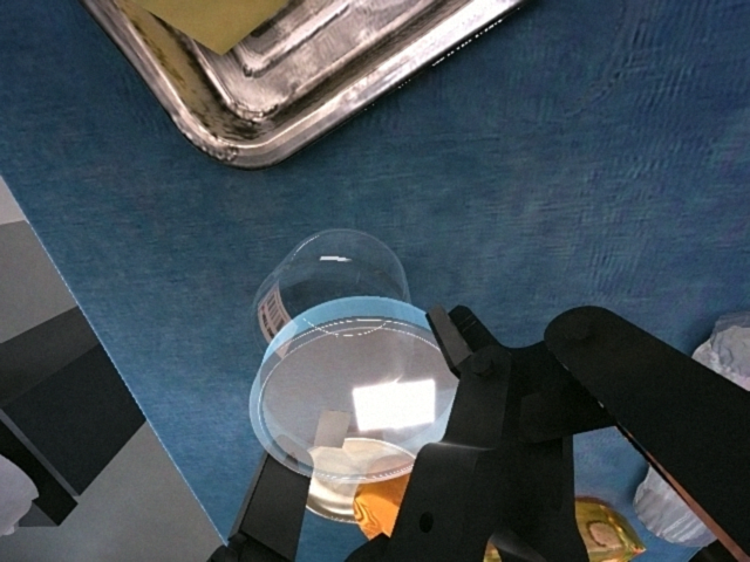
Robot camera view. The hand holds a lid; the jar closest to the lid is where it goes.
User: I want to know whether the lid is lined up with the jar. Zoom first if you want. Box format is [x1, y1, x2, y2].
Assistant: [180, 130, 560, 510]
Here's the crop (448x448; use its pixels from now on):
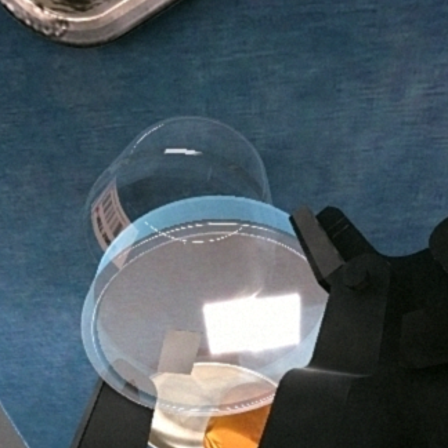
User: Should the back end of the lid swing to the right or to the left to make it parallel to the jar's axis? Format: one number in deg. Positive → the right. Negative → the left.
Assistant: -6
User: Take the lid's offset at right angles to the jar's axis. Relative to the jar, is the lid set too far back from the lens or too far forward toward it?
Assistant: Too far back from the lens, 3 mm.
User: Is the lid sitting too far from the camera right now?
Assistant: Yes
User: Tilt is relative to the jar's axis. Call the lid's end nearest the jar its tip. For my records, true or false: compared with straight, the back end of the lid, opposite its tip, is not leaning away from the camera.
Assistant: True
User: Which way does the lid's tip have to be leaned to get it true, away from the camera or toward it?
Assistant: Toward
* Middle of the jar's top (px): [174, 259]
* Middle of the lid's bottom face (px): [215, 299]
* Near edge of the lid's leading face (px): [236, 196]
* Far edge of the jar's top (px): [165, 326]
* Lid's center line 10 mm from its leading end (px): [216, 322]
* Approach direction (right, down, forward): [0.02, -0.42, 0.91]
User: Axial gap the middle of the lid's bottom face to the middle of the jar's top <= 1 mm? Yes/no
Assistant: No
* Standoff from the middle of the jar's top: 1.5 cm
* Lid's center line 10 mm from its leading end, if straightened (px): [213, 323]
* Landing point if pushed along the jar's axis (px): [217, 271]
